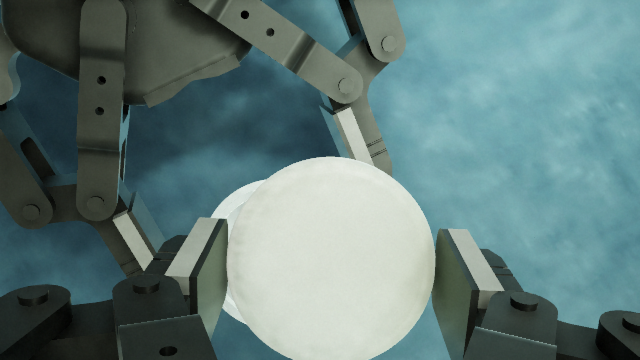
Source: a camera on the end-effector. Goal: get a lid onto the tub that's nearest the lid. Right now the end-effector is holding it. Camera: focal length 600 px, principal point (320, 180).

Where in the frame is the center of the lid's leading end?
(330, 256)
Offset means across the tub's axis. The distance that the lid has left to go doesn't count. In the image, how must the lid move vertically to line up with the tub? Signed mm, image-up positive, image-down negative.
-2 mm
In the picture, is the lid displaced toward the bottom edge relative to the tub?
No
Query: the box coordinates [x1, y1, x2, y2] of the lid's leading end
[230, 157, 429, 355]
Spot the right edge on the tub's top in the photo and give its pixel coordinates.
(347, 256)
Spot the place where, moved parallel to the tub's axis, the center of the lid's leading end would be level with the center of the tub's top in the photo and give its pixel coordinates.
(324, 250)
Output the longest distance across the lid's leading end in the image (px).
200 px
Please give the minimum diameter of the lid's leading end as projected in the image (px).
197 px
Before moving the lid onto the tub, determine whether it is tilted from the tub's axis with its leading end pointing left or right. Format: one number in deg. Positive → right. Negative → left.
3
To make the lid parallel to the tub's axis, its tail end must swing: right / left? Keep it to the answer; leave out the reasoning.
Right
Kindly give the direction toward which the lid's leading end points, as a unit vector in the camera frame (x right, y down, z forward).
[-0.01, -0.05, 1.00]
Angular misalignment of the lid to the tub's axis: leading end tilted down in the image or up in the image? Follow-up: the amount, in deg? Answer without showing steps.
Up, 4°
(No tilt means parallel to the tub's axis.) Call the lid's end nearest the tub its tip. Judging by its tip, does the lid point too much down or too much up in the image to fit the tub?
up
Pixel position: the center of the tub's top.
(276, 257)
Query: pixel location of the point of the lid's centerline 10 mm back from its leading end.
(331, 263)
